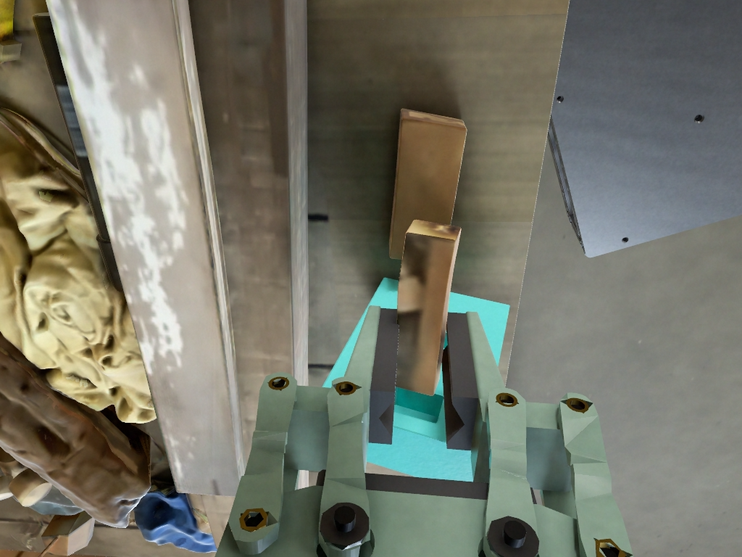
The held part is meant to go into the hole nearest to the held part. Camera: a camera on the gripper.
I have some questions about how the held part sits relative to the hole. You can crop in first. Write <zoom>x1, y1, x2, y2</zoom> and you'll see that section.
<zoom>310, 270, 550, 510</zoom>
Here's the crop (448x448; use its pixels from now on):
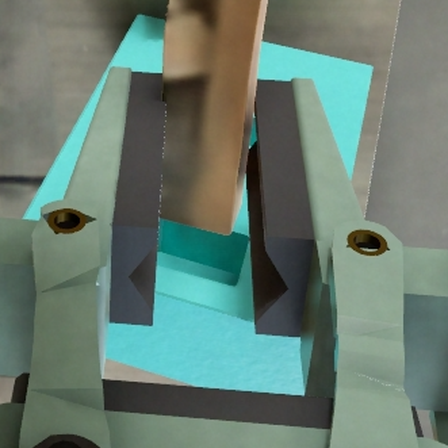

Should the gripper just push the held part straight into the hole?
No. Turn the held part 2° counterclockwise, as seen from its rear end. Move the held part 2.7 mm away from the camera. Then guide it straight in.

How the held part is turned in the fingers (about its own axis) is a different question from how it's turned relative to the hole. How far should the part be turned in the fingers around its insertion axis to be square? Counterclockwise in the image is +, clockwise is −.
16°

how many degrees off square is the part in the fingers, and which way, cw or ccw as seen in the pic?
16° cw

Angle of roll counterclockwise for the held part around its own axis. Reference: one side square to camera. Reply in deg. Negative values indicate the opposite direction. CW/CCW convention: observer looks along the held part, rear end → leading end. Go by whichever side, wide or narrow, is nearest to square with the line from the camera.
-13

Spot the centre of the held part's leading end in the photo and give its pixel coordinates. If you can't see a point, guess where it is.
[200, 213]

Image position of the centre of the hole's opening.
[196, 247]

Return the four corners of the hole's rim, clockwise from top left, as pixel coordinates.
[160, 210], [251, 235], [236, 287], [139, 260]

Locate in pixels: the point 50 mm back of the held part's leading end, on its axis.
[217, 24]

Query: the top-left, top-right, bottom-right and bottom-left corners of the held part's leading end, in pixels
[172, 187], [242, 207], [229, 240], [157, 219]

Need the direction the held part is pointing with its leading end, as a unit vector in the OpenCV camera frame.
[-0.01, 0.82, 0.57]

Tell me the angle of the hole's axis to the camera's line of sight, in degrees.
42°

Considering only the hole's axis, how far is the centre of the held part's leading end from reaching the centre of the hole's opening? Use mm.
13.8 mm

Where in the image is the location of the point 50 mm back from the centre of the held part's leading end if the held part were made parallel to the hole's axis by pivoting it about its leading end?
[223, 25]

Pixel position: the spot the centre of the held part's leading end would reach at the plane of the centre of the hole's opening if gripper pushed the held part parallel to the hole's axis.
[194, 256]

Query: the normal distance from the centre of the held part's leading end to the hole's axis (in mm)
2.7 mm
